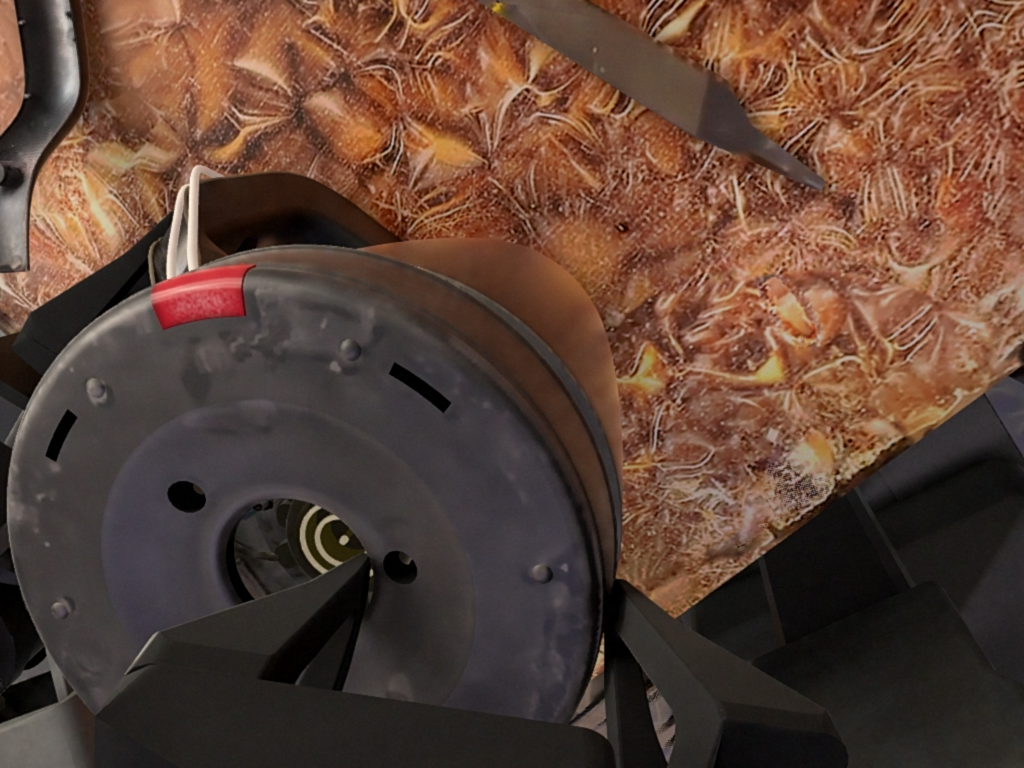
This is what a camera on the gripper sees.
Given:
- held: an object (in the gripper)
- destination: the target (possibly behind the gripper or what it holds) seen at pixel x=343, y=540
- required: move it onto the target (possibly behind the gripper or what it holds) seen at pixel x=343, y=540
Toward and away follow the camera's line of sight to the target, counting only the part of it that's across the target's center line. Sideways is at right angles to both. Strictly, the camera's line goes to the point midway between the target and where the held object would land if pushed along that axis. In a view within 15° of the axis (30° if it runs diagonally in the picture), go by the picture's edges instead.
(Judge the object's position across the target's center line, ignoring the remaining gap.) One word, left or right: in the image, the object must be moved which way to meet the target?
right

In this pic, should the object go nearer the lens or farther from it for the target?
Farther

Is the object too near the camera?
Yes
